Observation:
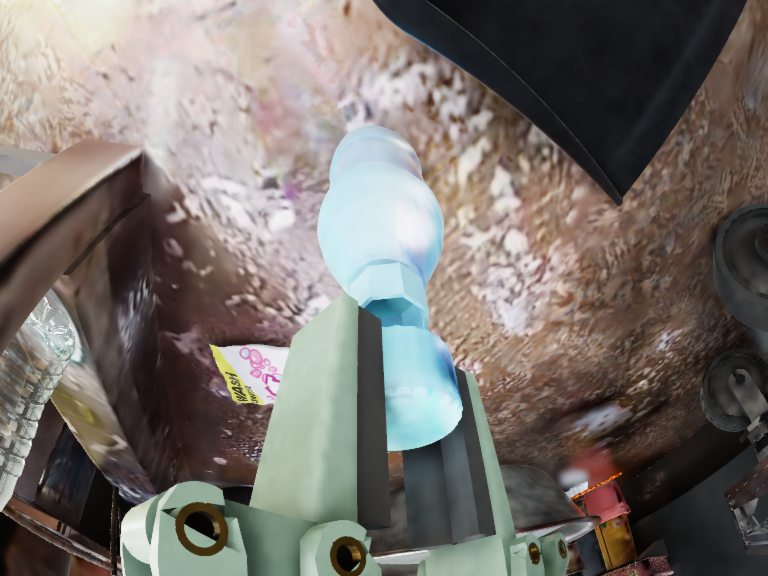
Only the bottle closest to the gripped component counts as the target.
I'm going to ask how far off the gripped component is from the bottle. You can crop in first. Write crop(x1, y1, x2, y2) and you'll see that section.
crop(240, 240, 510, 510)
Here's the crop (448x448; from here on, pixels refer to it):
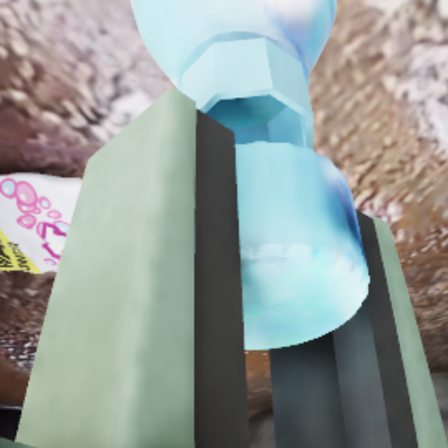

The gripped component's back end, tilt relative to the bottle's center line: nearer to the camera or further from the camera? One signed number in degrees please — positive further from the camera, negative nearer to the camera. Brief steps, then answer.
If it were straight, the gripped component would be seen about 51° from end-on
It's seen about 52° from end-on
Its back end leans 52 - 51 = 1° further from the camera, so its leading end points nearer to the camera
Answer: 1
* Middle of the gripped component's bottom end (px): (256, 206)
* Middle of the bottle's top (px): (249, 140)
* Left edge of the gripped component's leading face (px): (161, 215)
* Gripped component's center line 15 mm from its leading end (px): (264, 283)
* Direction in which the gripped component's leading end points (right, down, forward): [-0.06, -0.64, 0.77]
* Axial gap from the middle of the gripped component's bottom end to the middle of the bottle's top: 18.7 mm
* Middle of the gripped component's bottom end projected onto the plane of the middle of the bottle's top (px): (248, 130)
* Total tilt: 1°
